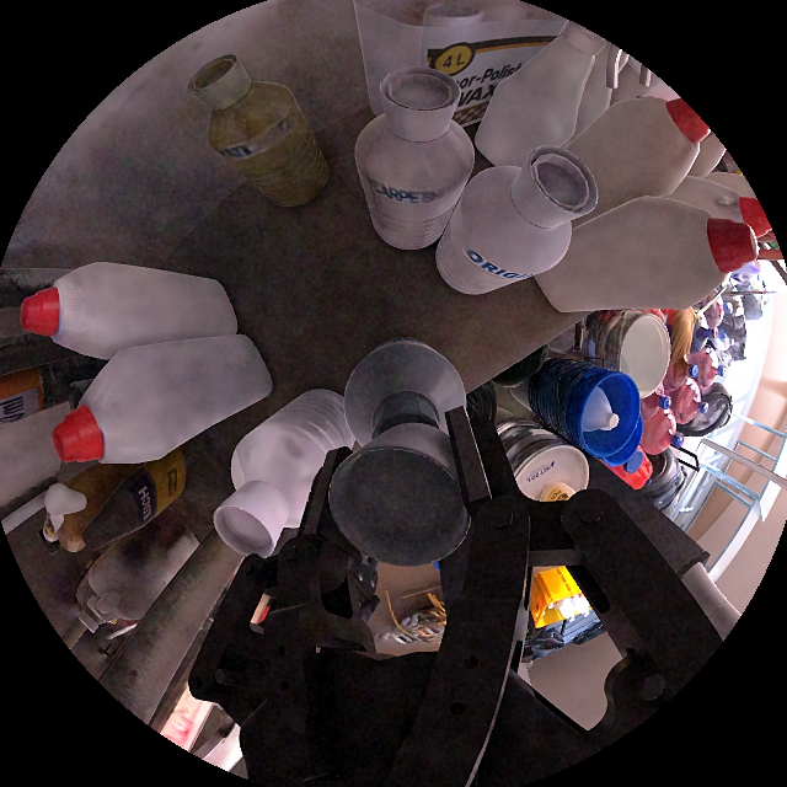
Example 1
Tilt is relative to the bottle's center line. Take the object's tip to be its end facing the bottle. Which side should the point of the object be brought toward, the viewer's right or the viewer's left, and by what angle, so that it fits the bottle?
The viewer's left, 12°
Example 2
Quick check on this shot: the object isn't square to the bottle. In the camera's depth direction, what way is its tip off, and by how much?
Away from the camera, 6°
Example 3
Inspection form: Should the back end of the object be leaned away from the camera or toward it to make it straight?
The back end should be leaned 6° away from the camera.
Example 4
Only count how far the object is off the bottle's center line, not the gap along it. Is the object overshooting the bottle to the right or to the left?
right
